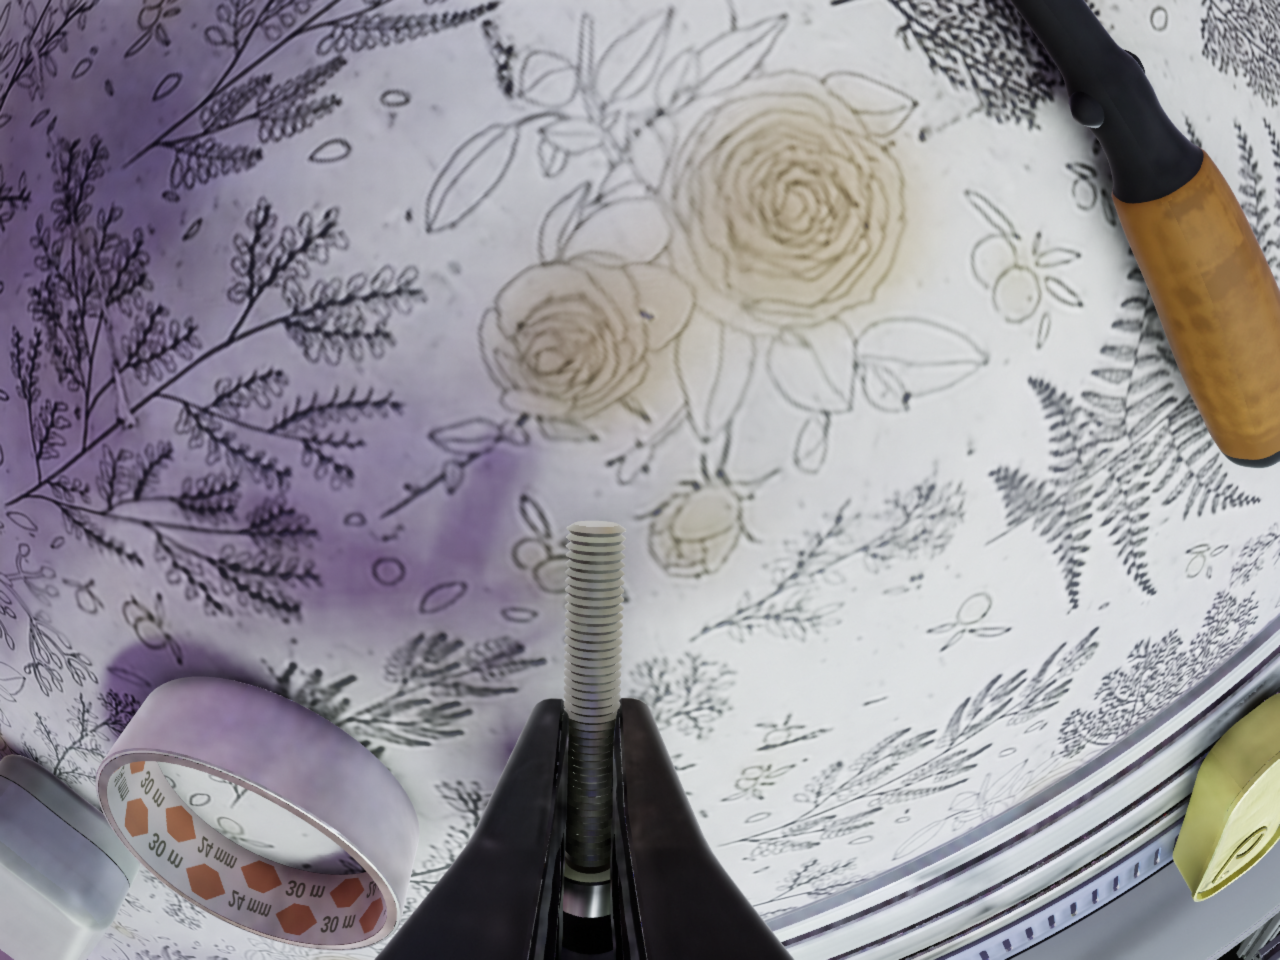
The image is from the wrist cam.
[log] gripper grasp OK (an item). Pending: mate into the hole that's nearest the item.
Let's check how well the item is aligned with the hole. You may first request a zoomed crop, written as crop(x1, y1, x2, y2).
crop(380, 580, 760, 960)
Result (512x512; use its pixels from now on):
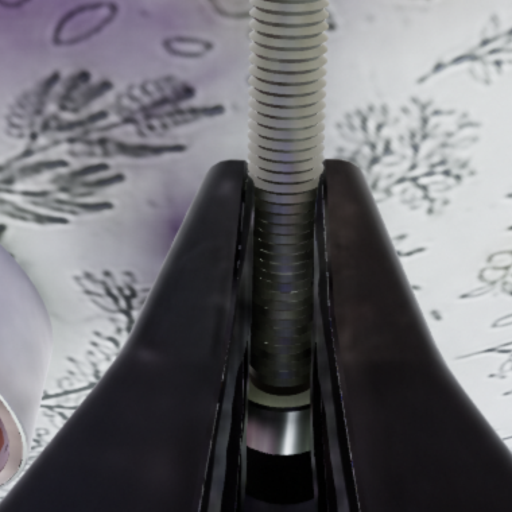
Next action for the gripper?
Tilt the item's rear end 19° towards the camera, pivoting on its leading end. Then guide it straight in.
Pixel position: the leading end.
(282, 424)
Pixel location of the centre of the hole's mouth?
(283, 452)
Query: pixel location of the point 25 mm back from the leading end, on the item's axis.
(284, 258)
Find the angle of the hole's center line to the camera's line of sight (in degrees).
29
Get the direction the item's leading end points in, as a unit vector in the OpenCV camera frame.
[-0.04, 1.00, 0.08]
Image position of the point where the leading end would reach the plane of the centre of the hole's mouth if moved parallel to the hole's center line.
(282, 450)
